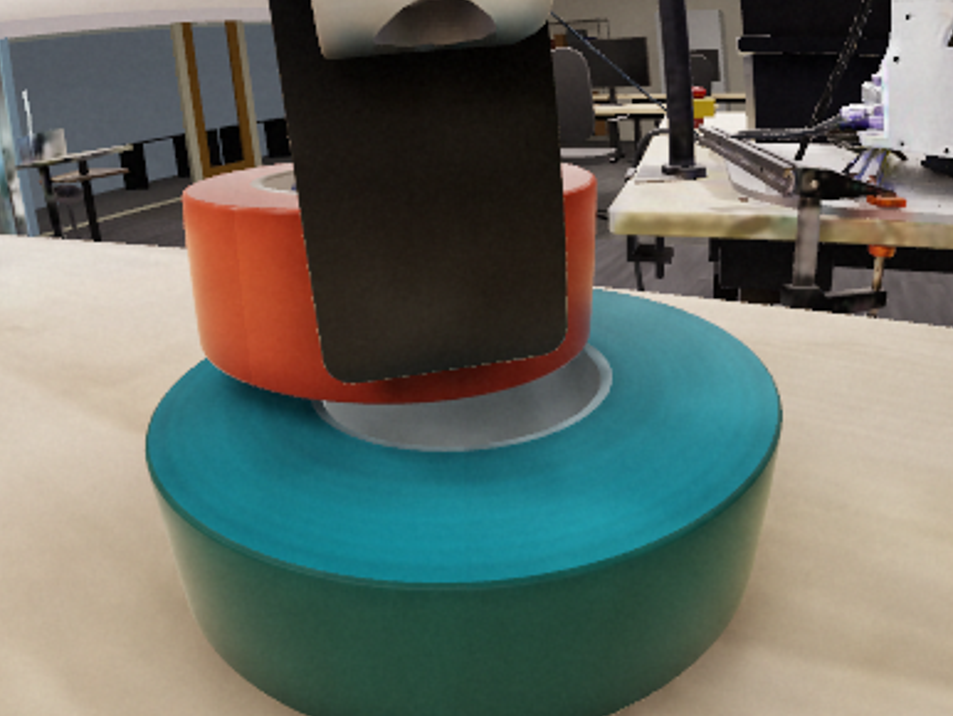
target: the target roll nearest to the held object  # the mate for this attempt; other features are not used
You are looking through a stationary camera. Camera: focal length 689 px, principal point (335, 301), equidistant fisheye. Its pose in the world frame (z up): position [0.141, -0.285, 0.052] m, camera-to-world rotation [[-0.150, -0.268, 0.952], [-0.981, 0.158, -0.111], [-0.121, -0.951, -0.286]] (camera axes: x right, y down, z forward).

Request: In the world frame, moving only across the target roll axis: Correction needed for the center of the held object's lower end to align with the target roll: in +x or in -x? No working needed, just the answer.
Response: -x
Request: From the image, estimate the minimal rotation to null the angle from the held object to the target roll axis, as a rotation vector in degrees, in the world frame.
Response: [-4, 1, 0]
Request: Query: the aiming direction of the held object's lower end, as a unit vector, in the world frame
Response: [0.02, 0.06, -1.00]
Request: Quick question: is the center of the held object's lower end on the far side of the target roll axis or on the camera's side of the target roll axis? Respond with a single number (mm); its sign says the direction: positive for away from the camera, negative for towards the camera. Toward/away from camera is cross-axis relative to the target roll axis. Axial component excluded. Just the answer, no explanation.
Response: 15
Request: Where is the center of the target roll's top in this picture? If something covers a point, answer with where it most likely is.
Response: (460, 371)
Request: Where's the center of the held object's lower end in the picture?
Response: (396, 319)
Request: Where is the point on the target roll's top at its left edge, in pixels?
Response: (159, 392)
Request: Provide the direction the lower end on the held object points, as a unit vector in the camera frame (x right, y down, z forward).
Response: [0.06, 0.95, 0.30]
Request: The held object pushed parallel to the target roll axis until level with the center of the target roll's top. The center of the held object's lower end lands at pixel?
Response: (398, 332)
